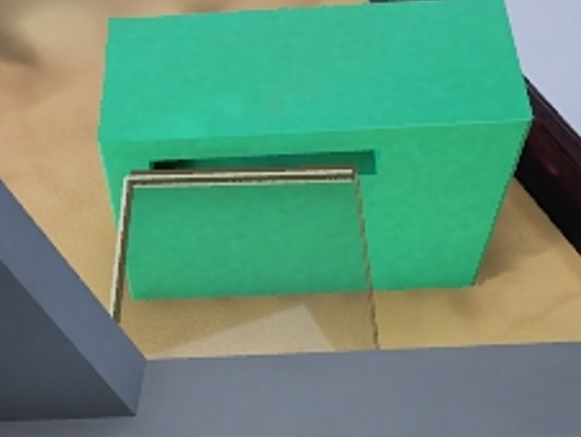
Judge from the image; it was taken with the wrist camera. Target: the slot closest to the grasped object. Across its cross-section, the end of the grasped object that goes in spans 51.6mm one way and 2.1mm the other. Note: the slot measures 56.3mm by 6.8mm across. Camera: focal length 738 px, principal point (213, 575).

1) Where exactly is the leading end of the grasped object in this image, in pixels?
(241, 170)

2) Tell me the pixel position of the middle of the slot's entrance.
(263, 167)

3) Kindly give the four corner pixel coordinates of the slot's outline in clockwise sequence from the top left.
(148, 161), (380, 149), (376, 174), (152, 185)

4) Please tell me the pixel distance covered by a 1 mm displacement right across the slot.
4.1

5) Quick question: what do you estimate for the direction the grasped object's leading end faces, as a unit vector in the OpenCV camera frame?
[0.01, -0.90, 0.43]

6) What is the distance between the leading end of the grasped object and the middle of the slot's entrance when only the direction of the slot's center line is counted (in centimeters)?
1.7 cm

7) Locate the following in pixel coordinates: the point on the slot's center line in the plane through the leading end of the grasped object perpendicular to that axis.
(265, 217)

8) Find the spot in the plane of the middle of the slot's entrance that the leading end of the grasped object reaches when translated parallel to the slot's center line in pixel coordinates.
(240, 118)

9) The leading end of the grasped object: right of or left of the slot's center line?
left

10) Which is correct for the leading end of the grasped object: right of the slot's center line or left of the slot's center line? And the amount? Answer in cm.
left, 0.5 cm

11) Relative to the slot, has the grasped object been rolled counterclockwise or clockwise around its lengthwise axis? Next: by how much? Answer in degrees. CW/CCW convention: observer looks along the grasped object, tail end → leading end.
0.0°

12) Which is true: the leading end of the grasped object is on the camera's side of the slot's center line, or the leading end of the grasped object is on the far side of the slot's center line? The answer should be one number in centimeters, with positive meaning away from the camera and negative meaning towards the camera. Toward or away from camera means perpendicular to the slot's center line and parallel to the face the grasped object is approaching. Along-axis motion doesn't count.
-1.3

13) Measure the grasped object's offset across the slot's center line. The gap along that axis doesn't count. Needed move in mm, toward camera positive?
-13 mm

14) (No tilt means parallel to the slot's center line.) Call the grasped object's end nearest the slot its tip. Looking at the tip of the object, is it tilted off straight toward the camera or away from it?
Away

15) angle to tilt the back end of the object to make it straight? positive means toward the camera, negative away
-2.7°

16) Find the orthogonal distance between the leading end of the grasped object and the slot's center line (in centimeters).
1.4 cm
